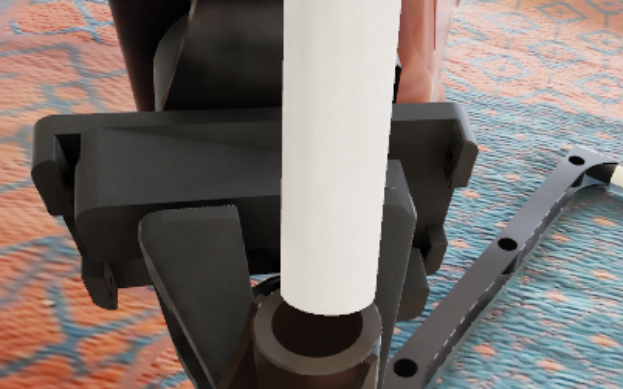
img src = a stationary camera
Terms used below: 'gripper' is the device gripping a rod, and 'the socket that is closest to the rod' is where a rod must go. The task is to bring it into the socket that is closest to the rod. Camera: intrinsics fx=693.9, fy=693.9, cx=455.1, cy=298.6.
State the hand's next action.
Tilt the rod's rear end 2° to the left and 16° toward the viewer, pivoting on its lower end. Move the rod 1.5 mm to the left. Then slide it straight in.
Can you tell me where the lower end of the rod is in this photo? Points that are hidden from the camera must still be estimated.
[328, 290]
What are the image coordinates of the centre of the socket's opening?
[317, 322]
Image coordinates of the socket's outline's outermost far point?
[318, 290]
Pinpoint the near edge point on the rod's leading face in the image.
[329, 315]
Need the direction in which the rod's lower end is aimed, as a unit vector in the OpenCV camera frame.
[-0.13, 0.86, 0.49]
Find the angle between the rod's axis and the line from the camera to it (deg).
61
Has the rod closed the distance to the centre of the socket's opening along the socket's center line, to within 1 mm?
no
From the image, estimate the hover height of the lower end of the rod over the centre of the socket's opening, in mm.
7.4
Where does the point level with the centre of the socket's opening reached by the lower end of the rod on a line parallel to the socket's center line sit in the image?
[328, 324]
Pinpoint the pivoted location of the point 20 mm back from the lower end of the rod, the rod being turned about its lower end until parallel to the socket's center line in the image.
[329, 177]
